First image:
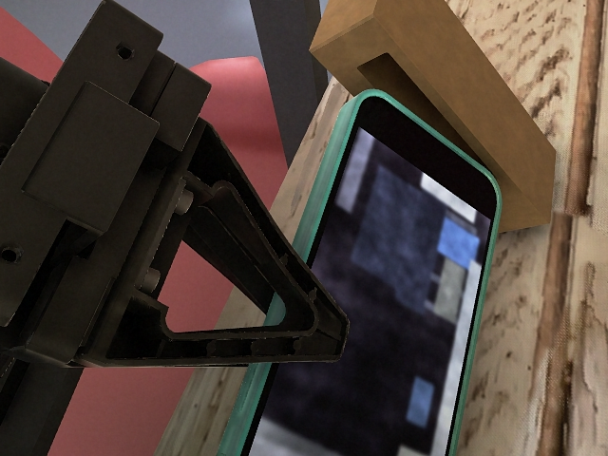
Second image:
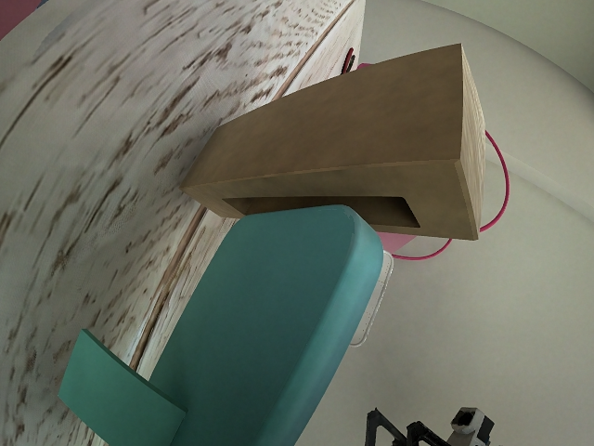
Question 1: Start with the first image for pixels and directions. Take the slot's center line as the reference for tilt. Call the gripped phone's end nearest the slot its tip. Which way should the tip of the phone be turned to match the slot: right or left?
Left
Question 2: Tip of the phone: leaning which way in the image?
Right
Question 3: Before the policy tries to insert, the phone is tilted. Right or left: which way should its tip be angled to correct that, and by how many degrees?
Left, 2 degrees
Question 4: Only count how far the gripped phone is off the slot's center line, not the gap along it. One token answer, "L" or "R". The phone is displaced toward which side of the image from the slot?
L
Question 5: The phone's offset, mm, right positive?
-1 mm
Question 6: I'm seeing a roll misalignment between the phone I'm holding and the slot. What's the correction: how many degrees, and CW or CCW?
11° CW
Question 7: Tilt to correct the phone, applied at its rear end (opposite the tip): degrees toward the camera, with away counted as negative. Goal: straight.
4°
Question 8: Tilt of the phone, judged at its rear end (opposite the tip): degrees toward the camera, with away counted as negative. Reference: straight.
-4°
